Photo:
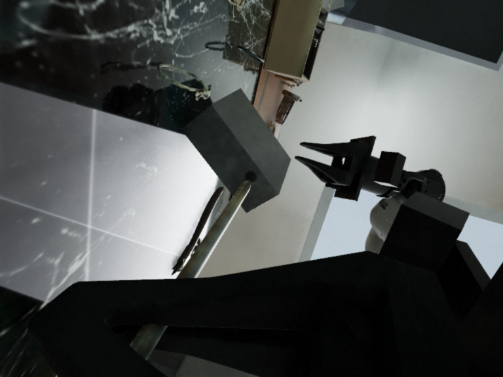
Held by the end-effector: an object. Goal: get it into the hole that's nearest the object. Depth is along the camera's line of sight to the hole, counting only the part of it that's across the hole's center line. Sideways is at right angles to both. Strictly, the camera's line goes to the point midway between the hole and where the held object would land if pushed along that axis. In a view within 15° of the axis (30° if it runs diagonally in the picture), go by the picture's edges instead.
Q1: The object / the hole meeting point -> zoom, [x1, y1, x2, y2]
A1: [200, 120, 300, 220]
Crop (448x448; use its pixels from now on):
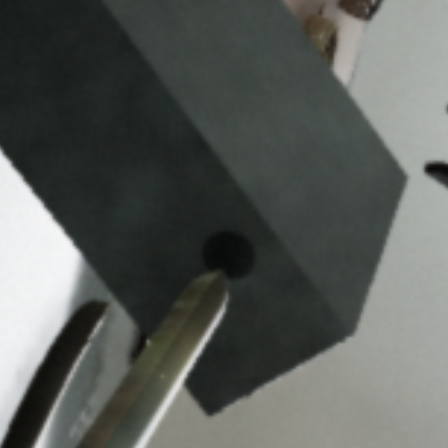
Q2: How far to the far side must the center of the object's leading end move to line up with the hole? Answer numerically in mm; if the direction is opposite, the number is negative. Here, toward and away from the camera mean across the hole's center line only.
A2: -2
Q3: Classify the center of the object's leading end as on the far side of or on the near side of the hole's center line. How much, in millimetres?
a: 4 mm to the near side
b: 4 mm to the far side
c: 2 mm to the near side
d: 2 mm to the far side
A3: d
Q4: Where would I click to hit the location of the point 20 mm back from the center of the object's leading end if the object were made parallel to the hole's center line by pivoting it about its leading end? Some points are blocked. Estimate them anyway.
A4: [176, 349]
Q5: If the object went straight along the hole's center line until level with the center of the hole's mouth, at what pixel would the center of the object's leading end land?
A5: [224, 267]
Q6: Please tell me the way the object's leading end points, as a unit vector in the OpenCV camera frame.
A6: [0.21, -0.37, 0.90]
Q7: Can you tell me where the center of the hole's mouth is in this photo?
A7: [228, 255]
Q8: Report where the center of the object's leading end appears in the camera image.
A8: [221, 273]
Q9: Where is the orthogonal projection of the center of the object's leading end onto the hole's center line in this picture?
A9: [225, 261]
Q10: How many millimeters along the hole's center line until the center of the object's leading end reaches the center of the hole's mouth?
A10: 2 mm
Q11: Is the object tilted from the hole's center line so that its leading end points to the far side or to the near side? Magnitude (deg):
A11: 3° to the far side
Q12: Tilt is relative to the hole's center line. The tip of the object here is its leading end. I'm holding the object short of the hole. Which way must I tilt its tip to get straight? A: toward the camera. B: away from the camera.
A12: A
